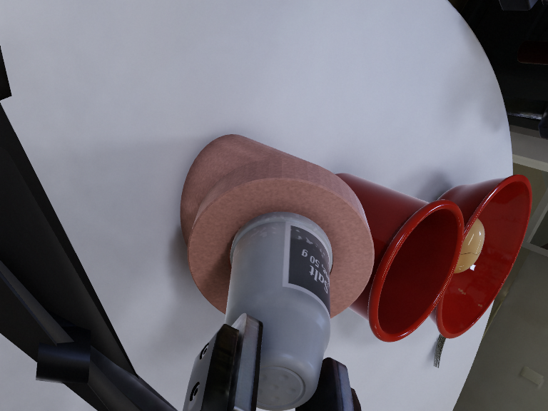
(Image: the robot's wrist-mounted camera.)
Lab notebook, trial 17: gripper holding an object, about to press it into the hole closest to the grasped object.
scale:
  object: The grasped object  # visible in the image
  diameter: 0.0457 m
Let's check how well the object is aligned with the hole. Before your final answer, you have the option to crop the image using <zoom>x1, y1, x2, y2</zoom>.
<zoom>120, 101, 430, 411</zoom>
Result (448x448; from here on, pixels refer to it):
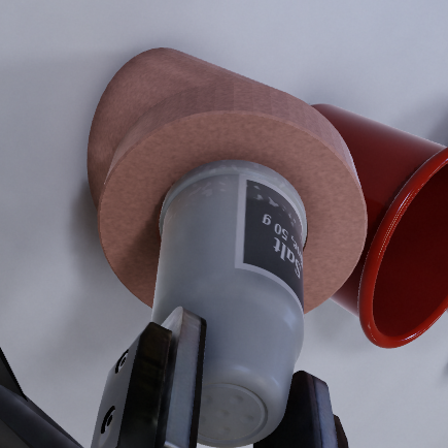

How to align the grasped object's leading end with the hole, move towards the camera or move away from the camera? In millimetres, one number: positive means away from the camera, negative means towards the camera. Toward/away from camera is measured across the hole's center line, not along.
6

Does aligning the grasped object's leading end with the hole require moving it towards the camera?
No

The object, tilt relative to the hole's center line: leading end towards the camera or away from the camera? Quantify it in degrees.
0°

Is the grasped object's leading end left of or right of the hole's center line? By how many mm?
0 mm

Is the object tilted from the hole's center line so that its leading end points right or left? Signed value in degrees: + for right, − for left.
1
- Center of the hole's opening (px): [231, 232]
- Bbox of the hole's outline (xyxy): [155, 167, 307, 291]
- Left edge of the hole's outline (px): [155, 231]
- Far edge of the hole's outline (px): [230, 291]
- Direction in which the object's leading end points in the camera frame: [0.05, -0.49, 0.87]
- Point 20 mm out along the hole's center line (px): [230, 273]
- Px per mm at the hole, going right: 3.1
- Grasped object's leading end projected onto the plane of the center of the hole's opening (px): [233, 217]
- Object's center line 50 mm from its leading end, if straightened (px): [231, 337]
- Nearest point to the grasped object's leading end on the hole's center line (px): [231, 235]
